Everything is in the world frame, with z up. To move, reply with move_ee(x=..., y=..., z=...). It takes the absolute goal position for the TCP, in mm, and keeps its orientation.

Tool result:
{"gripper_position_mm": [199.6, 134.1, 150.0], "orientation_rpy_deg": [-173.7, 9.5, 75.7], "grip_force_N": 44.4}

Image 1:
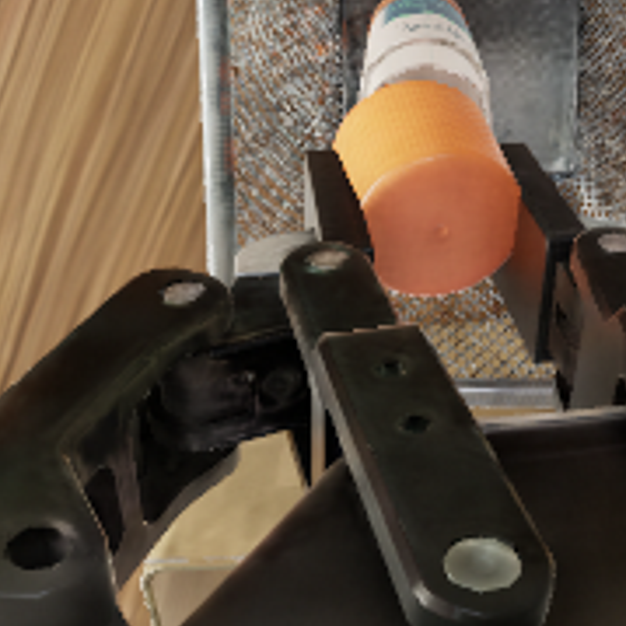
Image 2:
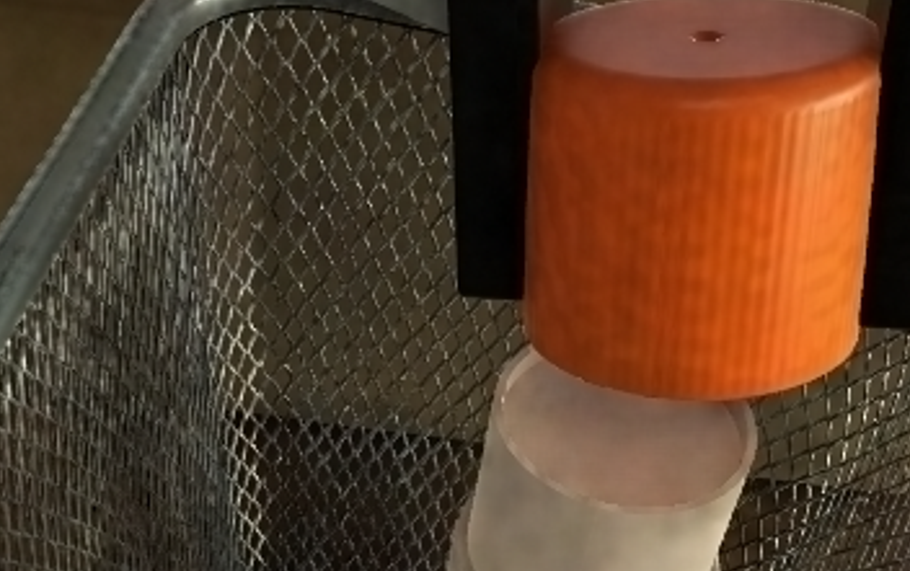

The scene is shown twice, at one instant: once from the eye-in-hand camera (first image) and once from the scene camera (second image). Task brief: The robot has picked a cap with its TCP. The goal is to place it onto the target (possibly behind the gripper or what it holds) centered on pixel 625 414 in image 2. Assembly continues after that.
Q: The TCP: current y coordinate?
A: 134.1
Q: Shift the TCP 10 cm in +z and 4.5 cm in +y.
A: move_ee(x=199.6, y=179.1, z=250.0)
